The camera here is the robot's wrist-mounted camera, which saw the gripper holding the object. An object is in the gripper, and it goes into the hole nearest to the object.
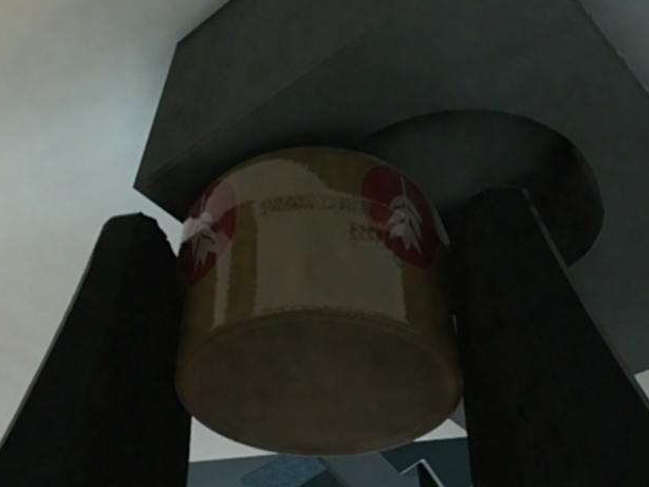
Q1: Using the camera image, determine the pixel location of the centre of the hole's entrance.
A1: (448, 225)

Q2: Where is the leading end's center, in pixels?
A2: (312, 238)

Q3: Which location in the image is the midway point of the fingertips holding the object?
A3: (310, 243)

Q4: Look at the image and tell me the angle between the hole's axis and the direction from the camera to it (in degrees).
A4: 49°

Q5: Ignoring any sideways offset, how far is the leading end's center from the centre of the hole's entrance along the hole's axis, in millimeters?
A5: 1.5 mm

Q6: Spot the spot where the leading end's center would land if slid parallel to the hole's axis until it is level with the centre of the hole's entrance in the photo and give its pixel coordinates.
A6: (312, 229)

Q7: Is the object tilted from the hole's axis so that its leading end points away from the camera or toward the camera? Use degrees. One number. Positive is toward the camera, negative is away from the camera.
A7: 2

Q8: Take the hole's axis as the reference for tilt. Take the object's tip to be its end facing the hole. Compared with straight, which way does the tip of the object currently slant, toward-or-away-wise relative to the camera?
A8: Toward the camera

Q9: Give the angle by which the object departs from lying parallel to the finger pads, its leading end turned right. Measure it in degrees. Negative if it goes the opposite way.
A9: 0
